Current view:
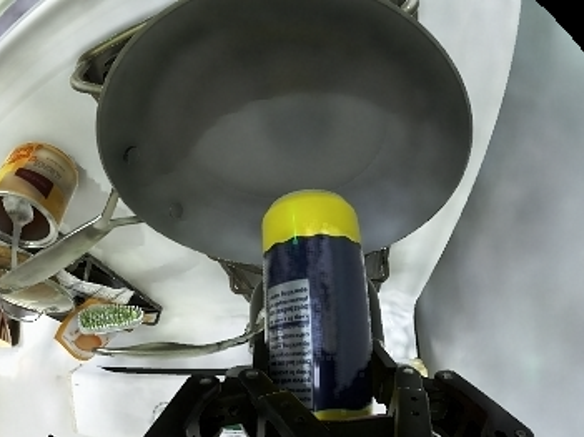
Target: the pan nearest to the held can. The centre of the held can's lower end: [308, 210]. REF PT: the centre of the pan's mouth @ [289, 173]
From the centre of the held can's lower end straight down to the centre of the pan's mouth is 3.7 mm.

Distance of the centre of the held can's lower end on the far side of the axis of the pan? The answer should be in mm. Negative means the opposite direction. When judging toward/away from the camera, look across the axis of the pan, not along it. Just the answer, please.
+28.3
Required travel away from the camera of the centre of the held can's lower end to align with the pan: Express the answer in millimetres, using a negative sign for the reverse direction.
-28.3
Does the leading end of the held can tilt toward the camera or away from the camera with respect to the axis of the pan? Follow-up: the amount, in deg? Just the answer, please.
Toward, 10°
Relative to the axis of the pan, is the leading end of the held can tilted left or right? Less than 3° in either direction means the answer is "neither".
neither
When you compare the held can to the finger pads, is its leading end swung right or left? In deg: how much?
Left, 1°
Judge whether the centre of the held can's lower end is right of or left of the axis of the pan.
Right
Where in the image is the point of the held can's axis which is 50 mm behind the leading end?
[315, 290]
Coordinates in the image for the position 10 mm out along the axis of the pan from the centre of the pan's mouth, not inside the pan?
[290, 186]
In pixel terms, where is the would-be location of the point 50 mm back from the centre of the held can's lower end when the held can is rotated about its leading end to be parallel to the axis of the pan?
[315, 284]
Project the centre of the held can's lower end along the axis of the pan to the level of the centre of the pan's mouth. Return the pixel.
[308, 206]
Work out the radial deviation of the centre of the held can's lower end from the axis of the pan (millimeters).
29.7 mm
